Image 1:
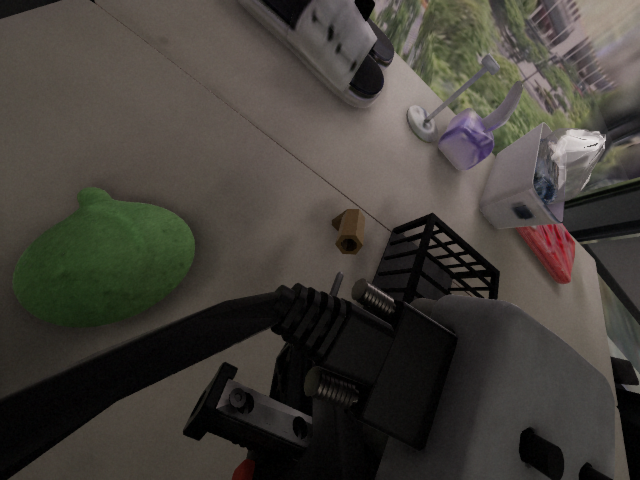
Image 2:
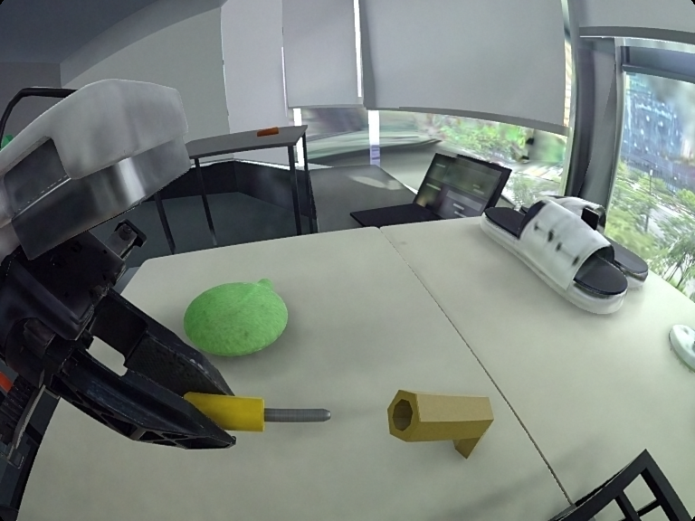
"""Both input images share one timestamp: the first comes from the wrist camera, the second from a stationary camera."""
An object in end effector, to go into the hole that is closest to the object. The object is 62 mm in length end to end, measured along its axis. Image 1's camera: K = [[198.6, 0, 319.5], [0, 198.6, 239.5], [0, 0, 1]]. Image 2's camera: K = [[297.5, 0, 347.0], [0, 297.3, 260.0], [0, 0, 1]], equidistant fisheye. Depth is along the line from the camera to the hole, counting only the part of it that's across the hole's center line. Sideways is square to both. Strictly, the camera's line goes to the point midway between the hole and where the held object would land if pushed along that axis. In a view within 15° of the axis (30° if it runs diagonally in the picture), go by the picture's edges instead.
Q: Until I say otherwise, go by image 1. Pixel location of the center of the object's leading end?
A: [341, 272]
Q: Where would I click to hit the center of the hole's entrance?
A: [348, 245]
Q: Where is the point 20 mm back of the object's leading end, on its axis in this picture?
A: [333, 293]
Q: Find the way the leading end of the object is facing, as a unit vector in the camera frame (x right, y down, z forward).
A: [0.36, -0.71, 0.60]
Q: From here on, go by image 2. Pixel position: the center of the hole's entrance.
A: [402, 415]
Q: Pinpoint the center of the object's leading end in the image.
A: [330, 414]
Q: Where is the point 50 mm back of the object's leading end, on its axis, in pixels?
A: [212, 411]
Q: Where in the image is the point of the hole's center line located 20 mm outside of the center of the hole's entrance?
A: [365, 412]
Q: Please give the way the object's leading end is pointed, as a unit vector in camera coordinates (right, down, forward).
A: [0.97, 0.07, 0.23]
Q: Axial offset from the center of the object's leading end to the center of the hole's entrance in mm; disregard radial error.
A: 35 mm
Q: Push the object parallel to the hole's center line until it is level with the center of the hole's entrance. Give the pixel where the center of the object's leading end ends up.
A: [397, 420]
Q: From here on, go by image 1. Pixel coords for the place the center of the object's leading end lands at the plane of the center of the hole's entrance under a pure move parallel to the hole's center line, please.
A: [345, 247]
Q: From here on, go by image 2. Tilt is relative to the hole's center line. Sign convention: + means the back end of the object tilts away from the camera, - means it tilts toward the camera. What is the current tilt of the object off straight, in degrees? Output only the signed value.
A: +13
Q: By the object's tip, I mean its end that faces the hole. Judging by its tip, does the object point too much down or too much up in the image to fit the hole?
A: up
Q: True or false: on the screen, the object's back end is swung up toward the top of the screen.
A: False
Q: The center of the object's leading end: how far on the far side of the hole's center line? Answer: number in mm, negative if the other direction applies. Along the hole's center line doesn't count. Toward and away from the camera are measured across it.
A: 4
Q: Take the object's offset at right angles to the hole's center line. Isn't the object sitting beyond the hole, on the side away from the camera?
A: Yes
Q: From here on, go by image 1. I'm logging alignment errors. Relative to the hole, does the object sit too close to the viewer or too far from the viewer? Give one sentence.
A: It sits too far from the viewer.
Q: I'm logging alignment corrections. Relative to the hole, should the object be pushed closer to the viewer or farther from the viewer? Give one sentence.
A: It should be pushed closer to the viewer.
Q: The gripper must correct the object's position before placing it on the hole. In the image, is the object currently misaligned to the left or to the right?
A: To the left
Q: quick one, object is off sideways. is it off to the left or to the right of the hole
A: to the left
